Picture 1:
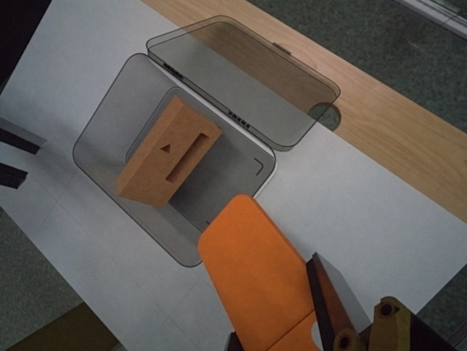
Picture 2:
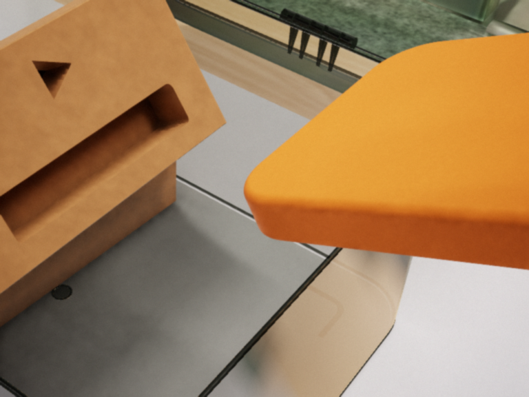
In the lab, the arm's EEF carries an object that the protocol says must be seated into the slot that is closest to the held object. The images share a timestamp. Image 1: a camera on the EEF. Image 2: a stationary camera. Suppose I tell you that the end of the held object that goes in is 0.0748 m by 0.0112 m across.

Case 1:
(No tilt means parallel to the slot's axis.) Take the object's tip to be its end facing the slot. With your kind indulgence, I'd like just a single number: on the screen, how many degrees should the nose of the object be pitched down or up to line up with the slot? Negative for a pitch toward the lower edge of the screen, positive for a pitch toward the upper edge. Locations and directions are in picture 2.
-4°
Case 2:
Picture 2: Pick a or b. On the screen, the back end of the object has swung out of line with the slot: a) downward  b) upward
a
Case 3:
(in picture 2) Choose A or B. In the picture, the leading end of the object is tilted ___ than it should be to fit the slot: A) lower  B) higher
B
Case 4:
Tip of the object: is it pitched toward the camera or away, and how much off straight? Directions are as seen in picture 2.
Toward, 2°
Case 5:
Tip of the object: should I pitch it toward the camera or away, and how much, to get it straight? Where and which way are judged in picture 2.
Away, 2°
